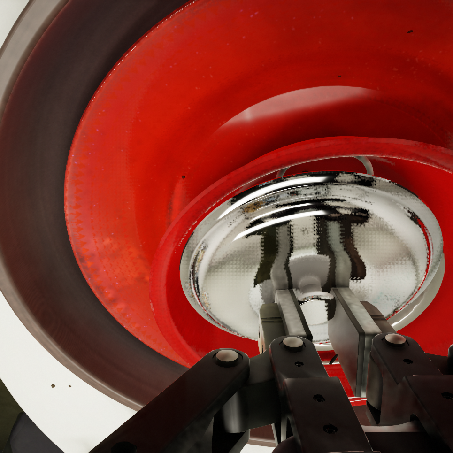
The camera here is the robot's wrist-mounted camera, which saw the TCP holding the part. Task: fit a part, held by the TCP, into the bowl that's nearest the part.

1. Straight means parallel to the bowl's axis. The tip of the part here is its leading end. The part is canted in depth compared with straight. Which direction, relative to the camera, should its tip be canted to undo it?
Away from the camera
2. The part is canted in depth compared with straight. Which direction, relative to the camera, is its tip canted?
Toward the camera
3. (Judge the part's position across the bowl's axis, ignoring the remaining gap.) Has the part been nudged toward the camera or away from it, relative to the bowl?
Toward it
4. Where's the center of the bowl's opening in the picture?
(334, 308)
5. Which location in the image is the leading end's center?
(307, 272)
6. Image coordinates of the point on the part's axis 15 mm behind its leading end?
(313, 304)
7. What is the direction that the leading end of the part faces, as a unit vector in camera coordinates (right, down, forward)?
[-0.01, -0.72, 0.70]
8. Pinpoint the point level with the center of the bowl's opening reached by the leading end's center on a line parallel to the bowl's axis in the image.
(304, 257)
